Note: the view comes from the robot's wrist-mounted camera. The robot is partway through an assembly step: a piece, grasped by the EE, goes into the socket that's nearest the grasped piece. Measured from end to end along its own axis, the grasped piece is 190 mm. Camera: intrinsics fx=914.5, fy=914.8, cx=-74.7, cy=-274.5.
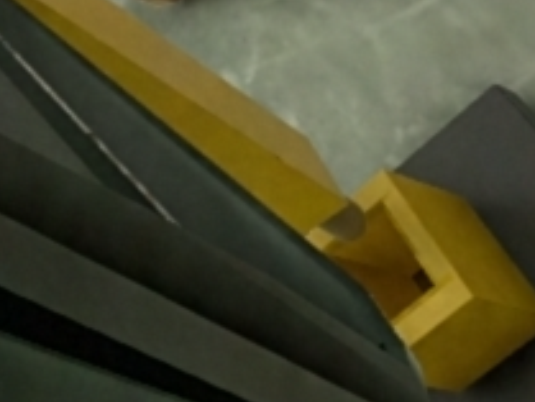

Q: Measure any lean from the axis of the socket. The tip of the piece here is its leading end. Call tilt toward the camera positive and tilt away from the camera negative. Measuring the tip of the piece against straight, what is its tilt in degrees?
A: -7°
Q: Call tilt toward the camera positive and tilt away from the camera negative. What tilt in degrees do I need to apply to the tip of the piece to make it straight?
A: +7°
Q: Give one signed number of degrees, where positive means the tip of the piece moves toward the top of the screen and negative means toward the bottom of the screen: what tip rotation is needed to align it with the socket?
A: 8
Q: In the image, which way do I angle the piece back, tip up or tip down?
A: Tip up
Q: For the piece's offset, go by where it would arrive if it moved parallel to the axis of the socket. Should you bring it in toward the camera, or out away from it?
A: In toward the camera
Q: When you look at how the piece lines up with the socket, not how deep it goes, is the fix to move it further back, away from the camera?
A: No
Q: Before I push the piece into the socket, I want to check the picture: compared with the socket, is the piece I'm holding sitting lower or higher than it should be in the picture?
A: higher
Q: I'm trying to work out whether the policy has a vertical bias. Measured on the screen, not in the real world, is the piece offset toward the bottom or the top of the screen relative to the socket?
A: Top
